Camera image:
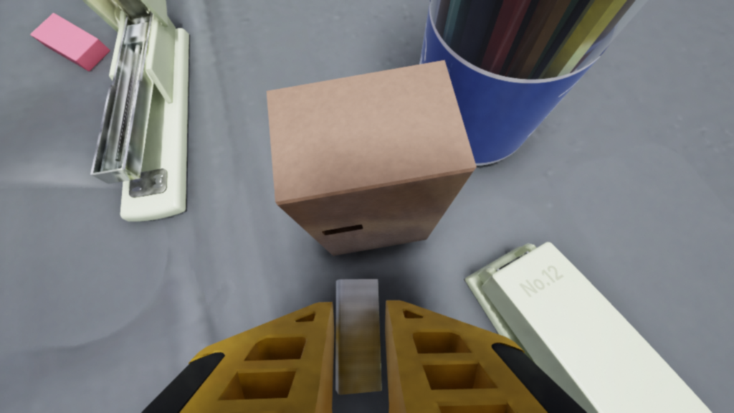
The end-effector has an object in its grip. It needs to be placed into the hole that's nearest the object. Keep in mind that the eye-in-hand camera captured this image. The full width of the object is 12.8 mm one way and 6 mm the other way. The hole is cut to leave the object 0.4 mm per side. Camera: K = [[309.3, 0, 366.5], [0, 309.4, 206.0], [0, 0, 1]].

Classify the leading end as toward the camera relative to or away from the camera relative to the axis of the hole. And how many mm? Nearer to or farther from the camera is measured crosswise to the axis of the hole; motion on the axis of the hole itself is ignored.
Away, 0.3 mm

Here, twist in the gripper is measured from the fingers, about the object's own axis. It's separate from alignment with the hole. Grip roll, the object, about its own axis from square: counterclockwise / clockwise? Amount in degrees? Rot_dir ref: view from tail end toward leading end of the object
Clockwise, 12 degrees

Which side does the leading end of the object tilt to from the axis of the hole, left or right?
Right

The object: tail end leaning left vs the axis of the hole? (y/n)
Yes

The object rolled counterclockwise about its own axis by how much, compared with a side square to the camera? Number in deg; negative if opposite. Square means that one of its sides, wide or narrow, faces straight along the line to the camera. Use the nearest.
-12

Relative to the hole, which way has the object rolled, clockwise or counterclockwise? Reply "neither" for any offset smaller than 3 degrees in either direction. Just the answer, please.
Clockwise

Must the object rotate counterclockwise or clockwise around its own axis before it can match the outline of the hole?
Counterclockwise
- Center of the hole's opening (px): (342, 230)
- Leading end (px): (357, 279)
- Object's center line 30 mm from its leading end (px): (358, 384)
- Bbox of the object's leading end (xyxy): [336, 279, 378, 280]
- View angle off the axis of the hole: 76 degrees
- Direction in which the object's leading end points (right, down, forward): [-0.03, -0.95, 0.30]
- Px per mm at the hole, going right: 3.0
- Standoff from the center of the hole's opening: 17.1 mm
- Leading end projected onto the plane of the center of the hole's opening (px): (349, 229)
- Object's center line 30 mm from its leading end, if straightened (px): (372, 382)
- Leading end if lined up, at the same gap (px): (350, 281)
